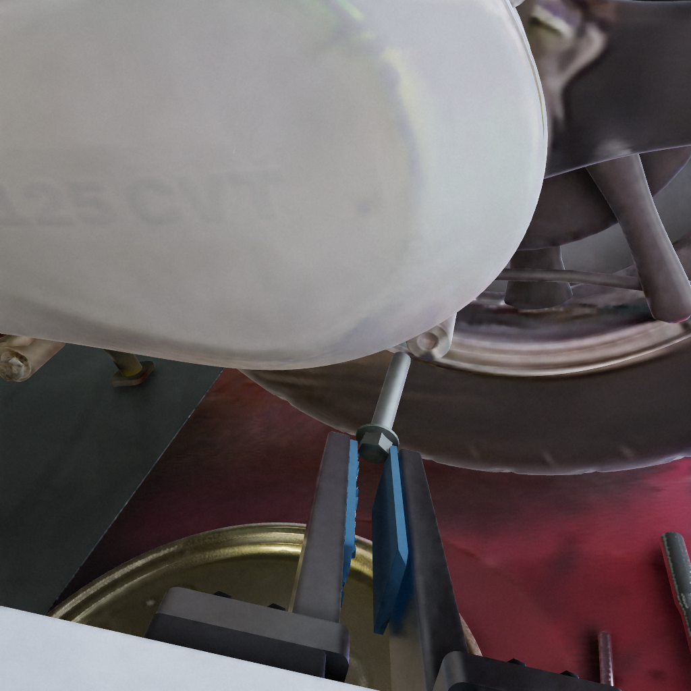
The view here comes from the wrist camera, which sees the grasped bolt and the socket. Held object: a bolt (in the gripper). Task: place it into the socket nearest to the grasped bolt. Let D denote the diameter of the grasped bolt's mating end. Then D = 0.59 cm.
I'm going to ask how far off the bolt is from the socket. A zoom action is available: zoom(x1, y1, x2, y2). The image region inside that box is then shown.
zoom(330, 290, 500, 460)
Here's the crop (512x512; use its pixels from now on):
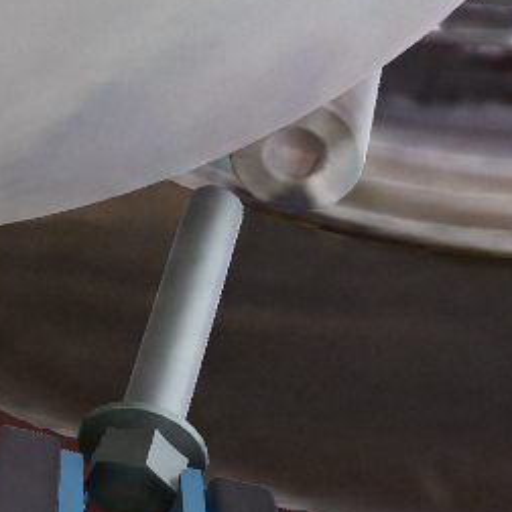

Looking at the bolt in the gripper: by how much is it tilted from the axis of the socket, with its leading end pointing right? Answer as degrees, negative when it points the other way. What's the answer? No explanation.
+2

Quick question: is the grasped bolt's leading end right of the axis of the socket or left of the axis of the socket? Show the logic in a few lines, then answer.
Leading end at (215, 203), socket at (295, 155)
Gap along the axis ≈ 16.9 mm
Pushed straight in, it lands at (236, 125)
Its miss has a component of 63.9 px left
Scale that way ≈ 9.06 px/mm
Offset = 63.9 / 9.06 = 7.1 mm
So: Left

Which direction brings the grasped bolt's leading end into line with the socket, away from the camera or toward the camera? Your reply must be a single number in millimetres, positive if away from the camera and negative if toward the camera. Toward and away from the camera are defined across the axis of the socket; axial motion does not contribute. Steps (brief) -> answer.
Leading end at (215, 203), socket at (295, 155)
Gap along the axis ≈ 16.9 mm
Pushed straight in, it lands at (236, 125)
Its miss has a component of 15.6 px toward the camera
Scale that way ≈ 7.83 px/mm
Offset = 15.6 / 7.83 = 2.0 mm
So: +2.0

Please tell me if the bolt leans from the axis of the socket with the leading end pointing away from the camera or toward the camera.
Toward

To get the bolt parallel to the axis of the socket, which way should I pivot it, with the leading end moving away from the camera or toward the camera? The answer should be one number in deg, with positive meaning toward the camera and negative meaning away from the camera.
-11
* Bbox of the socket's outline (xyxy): [266, 129, 324, 180]
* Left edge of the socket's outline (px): (266, 148)
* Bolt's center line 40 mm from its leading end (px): (128, 495)
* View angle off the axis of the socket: 30 degrees
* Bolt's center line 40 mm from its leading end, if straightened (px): (153, 437)
